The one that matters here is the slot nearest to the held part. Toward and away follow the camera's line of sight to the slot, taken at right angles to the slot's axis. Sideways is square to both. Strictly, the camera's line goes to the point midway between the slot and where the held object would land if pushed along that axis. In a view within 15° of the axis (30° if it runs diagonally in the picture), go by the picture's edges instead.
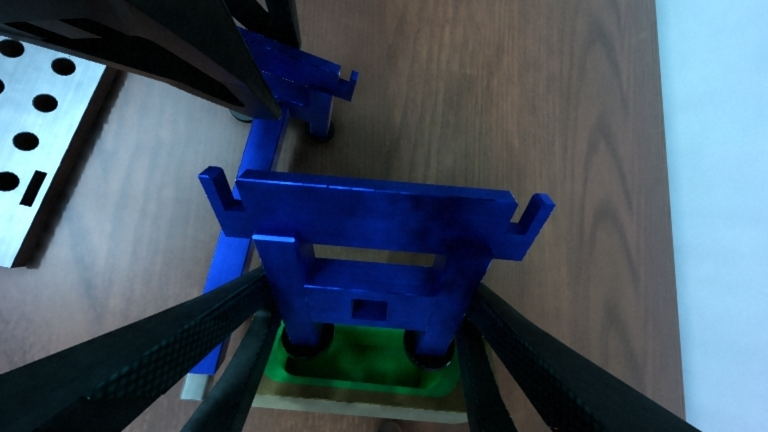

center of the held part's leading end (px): [368, 339]
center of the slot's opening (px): [364, 350]
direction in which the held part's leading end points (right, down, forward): [-0.07, 0.77, 0.63]
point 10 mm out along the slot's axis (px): [367, 344]
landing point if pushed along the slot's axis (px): [365, 345]
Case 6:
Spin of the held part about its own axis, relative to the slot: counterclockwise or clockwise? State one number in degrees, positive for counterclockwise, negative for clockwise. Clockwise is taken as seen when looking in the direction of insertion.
-0.9
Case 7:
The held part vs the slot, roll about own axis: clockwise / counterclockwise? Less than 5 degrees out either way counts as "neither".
neither
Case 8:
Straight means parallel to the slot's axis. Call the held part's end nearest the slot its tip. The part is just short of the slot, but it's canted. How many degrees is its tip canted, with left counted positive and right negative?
-10.2°
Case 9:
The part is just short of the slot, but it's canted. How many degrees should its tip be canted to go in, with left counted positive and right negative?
+10.2°
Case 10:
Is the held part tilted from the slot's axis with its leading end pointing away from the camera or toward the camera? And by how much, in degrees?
toward, 5.1 degrees
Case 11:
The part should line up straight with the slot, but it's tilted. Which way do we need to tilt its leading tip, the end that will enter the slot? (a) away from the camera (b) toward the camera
a
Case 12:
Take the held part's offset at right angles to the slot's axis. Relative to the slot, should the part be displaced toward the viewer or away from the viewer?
Toward the viewer
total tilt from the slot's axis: 11.4 degrees
